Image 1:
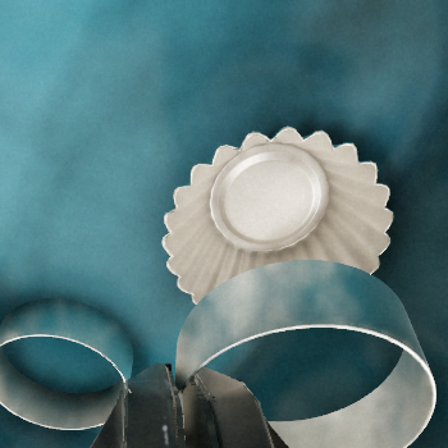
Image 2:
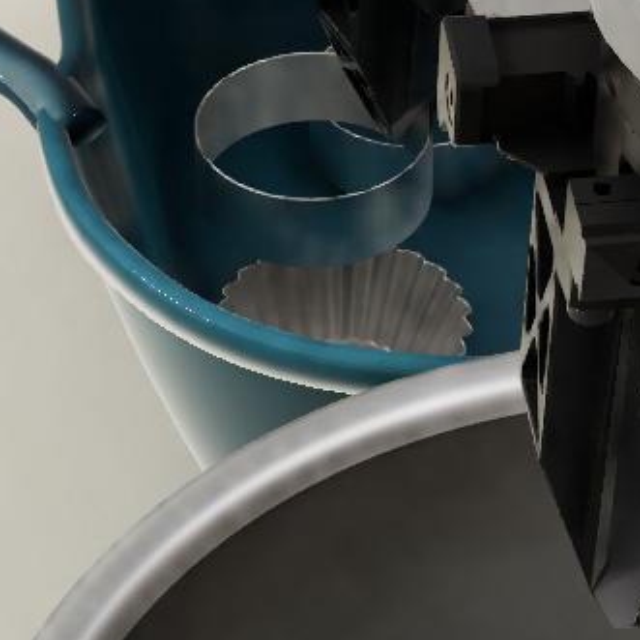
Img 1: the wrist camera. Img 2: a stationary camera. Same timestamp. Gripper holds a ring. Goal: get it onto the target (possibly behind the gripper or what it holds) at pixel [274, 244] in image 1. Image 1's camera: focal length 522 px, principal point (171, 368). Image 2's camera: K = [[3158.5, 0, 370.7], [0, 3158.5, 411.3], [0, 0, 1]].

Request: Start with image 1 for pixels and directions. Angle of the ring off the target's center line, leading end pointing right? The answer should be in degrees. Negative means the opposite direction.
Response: -1

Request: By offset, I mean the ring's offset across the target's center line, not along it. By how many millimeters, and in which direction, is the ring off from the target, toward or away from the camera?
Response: 7 mm away from the camera

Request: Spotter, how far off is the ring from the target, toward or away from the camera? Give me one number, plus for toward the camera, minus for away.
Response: -7 mm
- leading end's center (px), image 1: (289, 353)
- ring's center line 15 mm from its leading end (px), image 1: (298, 409)
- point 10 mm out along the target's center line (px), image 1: (278, 269)
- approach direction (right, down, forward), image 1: [0.06, -0.73, 0.68]
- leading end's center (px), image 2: (314, 191)
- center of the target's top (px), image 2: (342, 318)
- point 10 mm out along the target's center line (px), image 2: (343, 281)
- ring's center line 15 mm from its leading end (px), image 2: (313, 133)
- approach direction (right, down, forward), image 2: [-0.01, 0.73, 0.68]
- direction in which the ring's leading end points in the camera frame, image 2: [0.01, 0.73, 0.69]
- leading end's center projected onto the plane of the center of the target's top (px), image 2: (315, 303)
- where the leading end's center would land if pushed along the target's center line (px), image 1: (277, 269)
